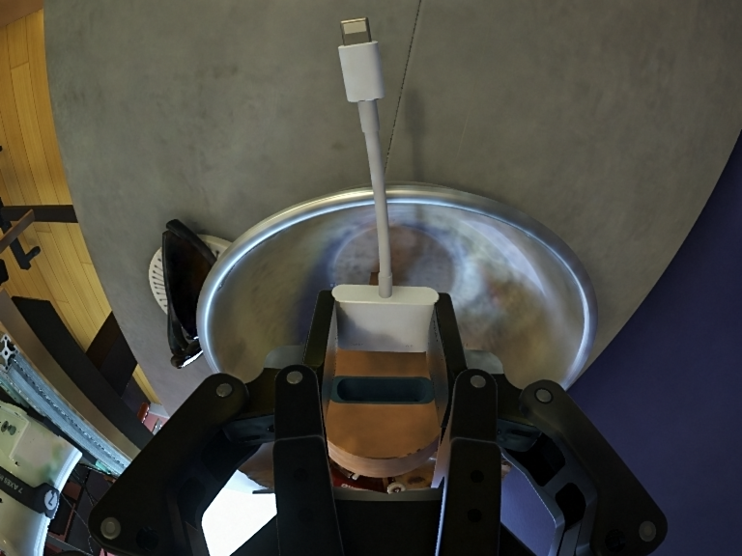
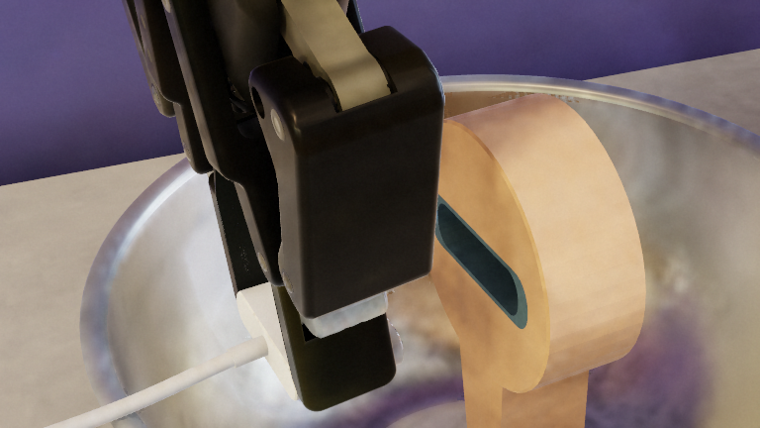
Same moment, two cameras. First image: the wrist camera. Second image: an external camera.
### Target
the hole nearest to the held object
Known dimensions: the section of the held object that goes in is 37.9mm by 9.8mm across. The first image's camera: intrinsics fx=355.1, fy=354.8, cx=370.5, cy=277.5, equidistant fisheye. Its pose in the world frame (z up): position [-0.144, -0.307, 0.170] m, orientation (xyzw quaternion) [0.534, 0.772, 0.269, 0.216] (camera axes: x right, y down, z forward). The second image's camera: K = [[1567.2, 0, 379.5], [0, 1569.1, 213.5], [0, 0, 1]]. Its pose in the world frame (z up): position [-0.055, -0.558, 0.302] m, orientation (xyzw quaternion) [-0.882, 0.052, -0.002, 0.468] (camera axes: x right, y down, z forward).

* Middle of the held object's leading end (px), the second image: [372, 308]
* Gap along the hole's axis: 27.4 mm
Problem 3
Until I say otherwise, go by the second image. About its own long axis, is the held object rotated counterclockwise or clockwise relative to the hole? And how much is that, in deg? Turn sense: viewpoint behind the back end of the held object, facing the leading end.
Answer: Clockwise, 1°
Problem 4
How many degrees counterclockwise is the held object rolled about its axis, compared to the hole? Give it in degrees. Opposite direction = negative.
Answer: -1
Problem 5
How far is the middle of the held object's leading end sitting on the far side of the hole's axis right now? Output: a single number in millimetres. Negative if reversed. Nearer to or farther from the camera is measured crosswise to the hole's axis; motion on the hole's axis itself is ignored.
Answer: 3.0
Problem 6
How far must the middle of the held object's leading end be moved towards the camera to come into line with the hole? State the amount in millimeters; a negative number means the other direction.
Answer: 3.0
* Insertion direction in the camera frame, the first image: [0.00, 0.76, 0.65]
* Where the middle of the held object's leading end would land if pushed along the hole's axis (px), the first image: [381, 381]
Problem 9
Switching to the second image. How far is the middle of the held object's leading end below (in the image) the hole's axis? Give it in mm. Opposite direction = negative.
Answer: 3.9
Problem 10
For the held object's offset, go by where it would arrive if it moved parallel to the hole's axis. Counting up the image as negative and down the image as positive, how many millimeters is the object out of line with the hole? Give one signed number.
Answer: +3.9 mm
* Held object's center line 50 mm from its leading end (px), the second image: [166, 369]
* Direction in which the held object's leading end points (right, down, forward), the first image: [-0.01, 0.75, 0.66]
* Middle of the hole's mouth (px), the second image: [476, 257]
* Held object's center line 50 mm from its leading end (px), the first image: [388, 242]
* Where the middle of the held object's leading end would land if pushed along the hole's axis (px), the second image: [476, 274]
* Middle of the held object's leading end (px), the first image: [382, 344]
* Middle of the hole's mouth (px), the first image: [381, 390]
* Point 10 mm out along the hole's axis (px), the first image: [381, 378]
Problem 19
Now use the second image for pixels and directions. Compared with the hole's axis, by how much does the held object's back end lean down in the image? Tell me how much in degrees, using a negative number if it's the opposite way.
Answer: -1
